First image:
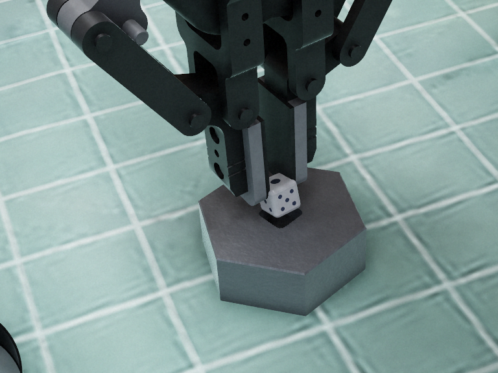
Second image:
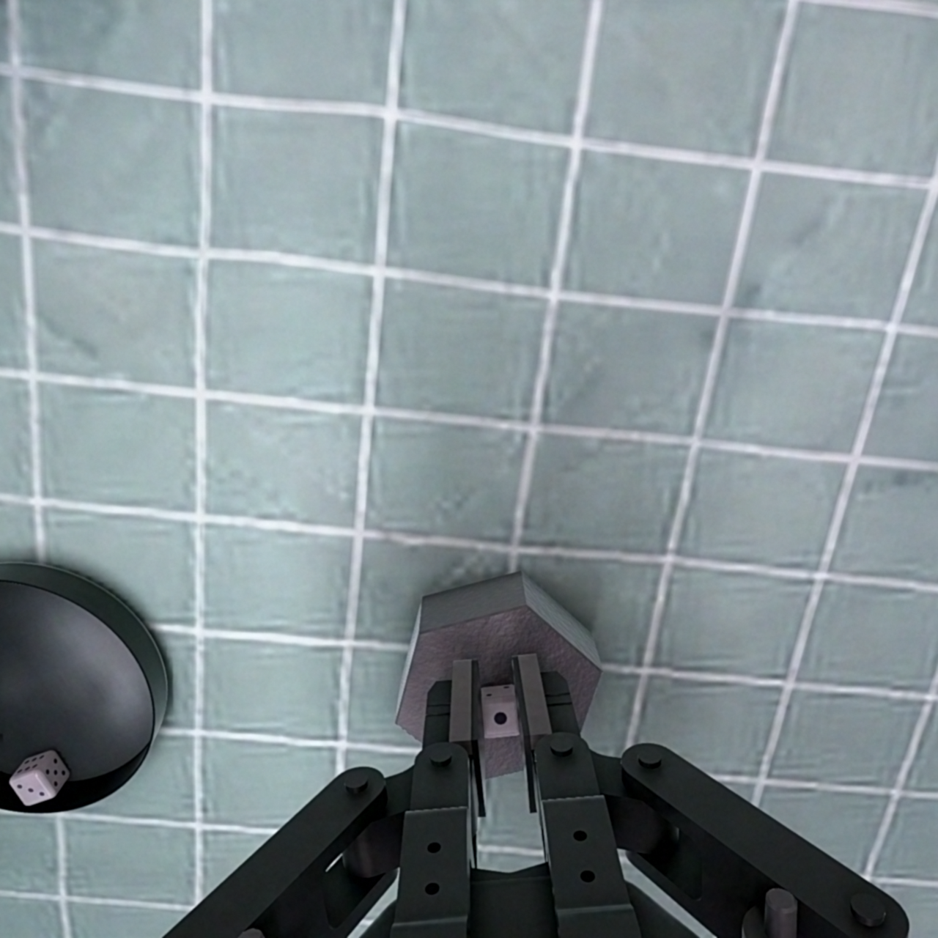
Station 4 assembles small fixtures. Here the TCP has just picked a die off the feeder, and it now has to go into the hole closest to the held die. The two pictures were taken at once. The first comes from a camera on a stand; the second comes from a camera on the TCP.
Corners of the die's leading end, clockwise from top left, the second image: (477, 686), (516, 682), (521, 720), (482, 724)
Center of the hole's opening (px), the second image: (498, 698)
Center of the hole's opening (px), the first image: (280, 213)
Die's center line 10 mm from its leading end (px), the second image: (500, 716)
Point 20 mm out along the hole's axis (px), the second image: (501, 743)
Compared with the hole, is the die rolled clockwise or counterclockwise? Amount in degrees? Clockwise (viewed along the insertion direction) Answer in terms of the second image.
Clockwise, 10°
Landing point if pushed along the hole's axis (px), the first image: (281, 213)
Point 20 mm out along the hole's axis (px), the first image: (278, 171)
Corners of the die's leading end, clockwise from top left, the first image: (260, 210), (285, 197), (303, 207), (277, 220)
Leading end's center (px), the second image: (499, 703)
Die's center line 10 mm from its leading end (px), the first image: (276, 184)
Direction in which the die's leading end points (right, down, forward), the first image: [0.20, 0.87, 0.46]
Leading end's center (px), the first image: (281, 208)
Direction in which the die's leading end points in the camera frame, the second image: [0.02, -0.05, 1.00]
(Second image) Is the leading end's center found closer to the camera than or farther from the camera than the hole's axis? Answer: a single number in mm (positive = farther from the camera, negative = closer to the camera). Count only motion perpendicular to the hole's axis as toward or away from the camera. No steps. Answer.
0.2
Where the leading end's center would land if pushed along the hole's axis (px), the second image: (499, 699)
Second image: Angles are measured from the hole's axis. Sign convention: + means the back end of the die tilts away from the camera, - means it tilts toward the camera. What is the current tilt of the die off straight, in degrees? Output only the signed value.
-16
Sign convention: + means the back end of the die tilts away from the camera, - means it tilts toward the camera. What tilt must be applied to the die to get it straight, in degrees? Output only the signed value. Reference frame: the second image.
+16
